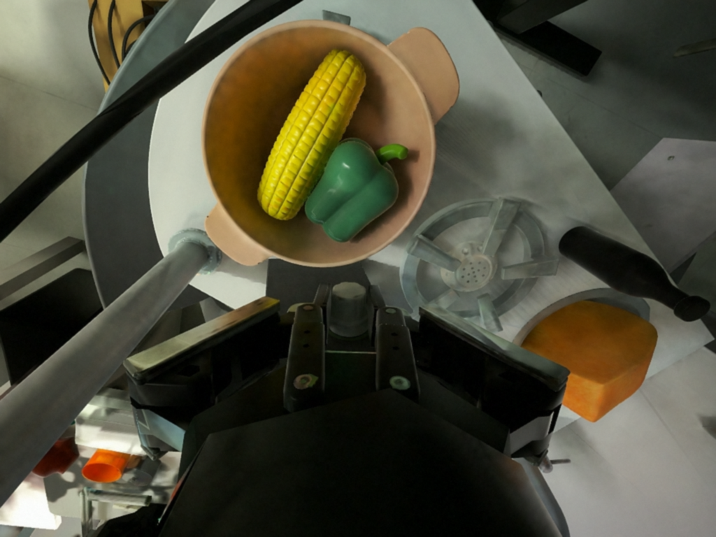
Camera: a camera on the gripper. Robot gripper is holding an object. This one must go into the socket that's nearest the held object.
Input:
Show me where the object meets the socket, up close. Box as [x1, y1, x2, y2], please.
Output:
[290, 290, 390, 390]
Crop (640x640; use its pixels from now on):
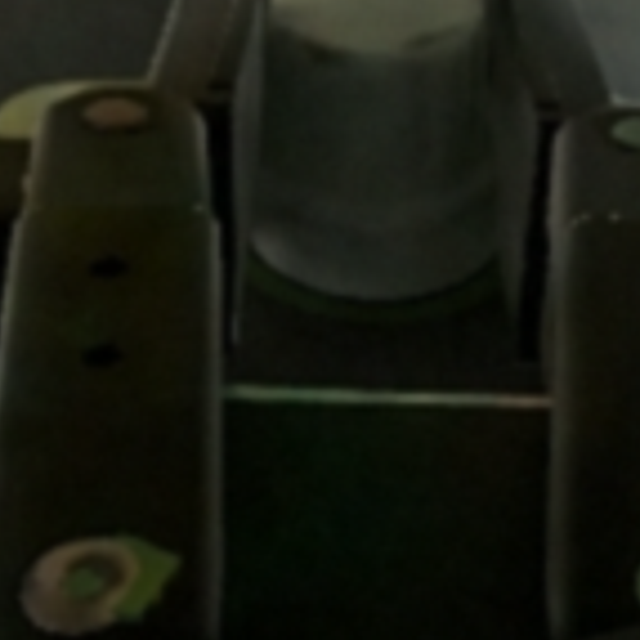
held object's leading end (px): [374, 216]
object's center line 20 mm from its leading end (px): [375, 36]
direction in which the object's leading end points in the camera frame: [-0.02, 0.89, 0.46]
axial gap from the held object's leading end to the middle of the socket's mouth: 2.4 mm
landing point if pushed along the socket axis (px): [372, 236]
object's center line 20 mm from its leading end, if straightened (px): [388, 38]

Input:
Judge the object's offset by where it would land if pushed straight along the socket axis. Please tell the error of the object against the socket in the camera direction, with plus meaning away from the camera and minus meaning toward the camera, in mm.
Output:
-4.6 mm

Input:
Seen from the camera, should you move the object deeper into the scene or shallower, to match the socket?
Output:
Deeper

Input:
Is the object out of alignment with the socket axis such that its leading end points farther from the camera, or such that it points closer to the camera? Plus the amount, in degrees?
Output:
closer, 1°

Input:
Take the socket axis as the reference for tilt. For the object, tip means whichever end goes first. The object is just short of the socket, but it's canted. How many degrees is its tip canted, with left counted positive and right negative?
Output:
-3°

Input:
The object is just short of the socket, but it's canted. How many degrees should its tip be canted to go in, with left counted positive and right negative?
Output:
+3°
